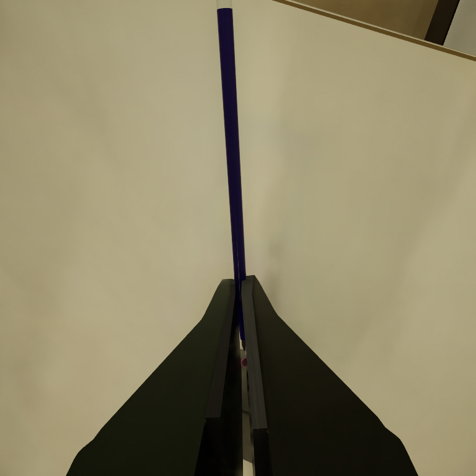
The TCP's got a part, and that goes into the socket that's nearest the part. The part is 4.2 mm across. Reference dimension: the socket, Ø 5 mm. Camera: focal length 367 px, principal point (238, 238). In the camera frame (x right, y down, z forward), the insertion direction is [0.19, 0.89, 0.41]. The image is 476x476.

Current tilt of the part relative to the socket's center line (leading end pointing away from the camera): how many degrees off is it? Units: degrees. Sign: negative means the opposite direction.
-1

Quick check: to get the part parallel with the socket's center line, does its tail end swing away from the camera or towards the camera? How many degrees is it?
Towards, 1°

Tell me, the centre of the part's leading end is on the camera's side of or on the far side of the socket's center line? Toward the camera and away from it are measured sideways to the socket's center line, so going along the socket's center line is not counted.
Camera's side

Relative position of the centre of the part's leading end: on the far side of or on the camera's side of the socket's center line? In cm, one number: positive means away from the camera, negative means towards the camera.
-0.28

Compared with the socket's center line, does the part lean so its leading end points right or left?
Left
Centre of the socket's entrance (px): (248, 361)
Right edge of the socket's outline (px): (254, 360)
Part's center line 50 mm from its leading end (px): (237, 224)
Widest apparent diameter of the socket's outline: 13 px
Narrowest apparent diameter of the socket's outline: 9 px
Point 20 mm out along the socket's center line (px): (238, 320)
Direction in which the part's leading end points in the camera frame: [0.05, 0.92, 0.38]
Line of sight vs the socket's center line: 47°
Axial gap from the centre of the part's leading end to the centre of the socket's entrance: 0.84 cm
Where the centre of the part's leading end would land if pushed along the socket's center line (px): (248, 367)
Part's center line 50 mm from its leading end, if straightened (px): (214, 229)
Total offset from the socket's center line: 0.28 cm
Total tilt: 9°
